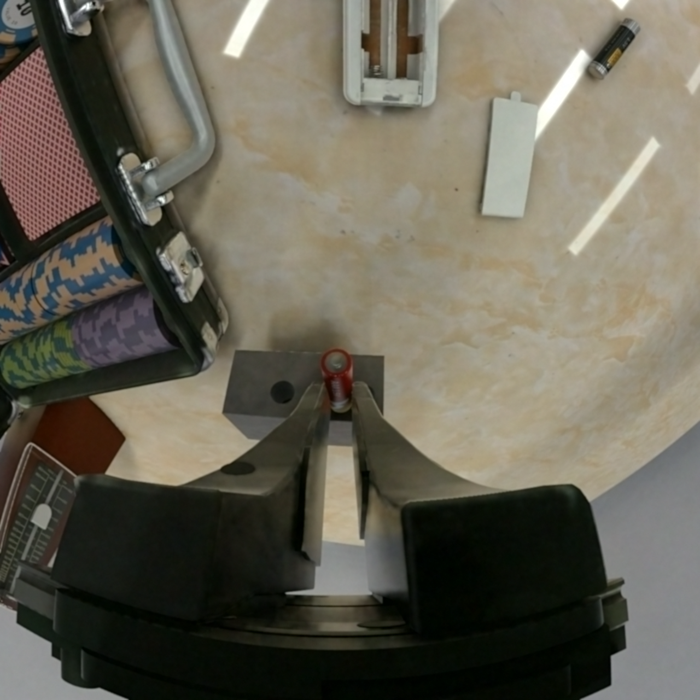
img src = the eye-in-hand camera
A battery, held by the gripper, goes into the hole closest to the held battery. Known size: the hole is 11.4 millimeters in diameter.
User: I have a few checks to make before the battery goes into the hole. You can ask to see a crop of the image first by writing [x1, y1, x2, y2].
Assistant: [280, 330, 410, 460]
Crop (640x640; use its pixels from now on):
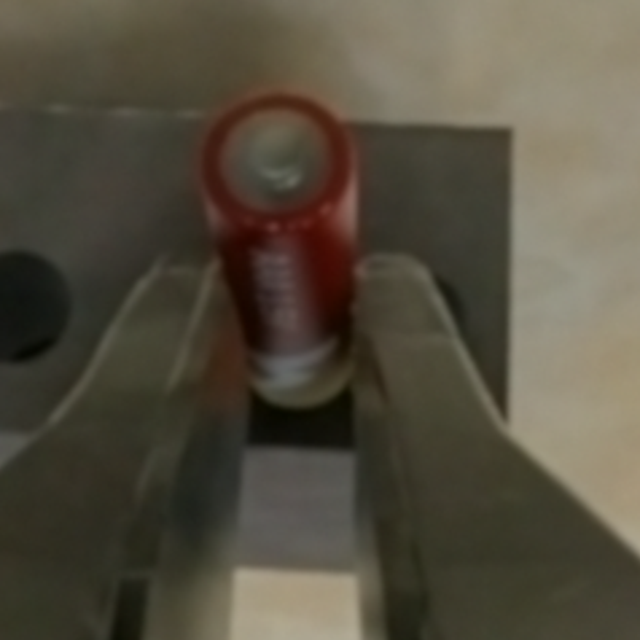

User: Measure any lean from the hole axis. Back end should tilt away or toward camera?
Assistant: away

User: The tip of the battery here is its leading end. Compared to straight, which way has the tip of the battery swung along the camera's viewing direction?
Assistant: Away from the camera

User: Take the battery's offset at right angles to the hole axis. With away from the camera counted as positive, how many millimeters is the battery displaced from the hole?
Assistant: -3.5 mm

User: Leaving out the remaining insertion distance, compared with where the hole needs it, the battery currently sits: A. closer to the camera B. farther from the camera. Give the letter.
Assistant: A

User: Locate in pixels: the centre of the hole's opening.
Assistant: [407, 326]

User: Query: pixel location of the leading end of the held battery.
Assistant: [298, 353]

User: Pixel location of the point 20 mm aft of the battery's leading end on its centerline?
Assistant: [289, 277]

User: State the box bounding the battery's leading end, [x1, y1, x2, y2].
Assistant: [241, 299, 356, 409]

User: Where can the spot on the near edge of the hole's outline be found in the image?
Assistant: [409, 385]

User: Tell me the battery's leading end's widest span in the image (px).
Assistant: 115 px

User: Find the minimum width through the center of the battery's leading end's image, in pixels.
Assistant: 109 px

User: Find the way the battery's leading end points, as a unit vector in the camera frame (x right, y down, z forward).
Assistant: [0.01, 0.43, 0.90]

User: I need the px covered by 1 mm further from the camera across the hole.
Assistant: 10.2

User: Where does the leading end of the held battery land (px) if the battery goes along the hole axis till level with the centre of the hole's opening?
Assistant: [300, 365]

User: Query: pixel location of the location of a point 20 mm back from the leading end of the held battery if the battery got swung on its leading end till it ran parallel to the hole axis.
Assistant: [288, 261]
